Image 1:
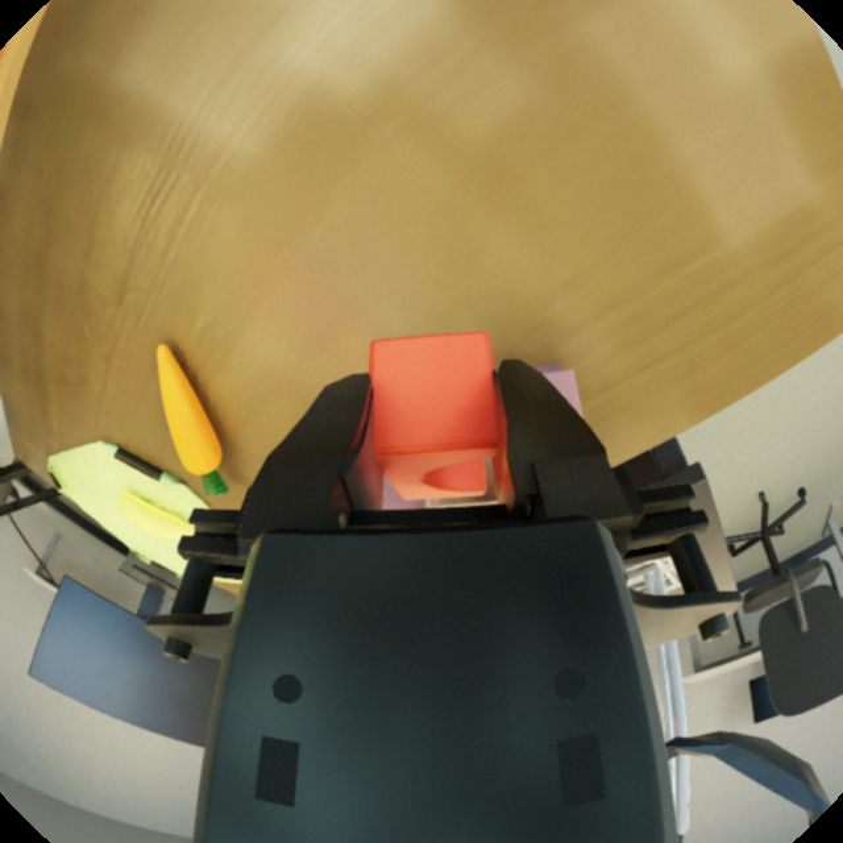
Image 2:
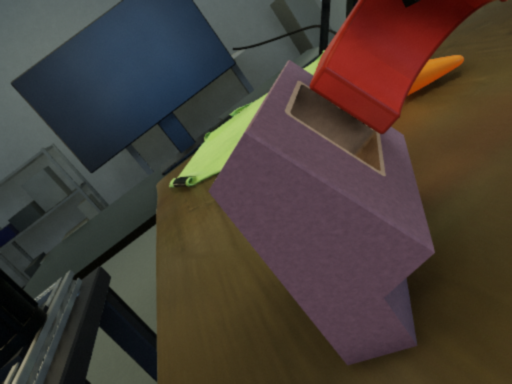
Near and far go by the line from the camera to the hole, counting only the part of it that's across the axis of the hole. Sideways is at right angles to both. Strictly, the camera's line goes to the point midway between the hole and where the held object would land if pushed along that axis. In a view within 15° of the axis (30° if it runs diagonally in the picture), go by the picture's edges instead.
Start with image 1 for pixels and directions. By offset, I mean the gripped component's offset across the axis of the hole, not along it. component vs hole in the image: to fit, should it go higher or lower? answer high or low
high
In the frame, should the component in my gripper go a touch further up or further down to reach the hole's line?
up
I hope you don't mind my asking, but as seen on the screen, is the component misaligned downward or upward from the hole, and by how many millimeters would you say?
Downward, 1.3 mm
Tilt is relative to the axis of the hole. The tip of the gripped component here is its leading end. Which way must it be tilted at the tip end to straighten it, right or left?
right
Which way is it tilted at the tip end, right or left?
left
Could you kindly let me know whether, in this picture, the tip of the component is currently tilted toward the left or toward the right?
The tip is tilted toward the left.
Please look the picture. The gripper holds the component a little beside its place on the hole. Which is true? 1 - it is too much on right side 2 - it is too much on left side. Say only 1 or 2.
2
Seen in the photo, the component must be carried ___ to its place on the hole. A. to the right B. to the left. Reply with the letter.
A
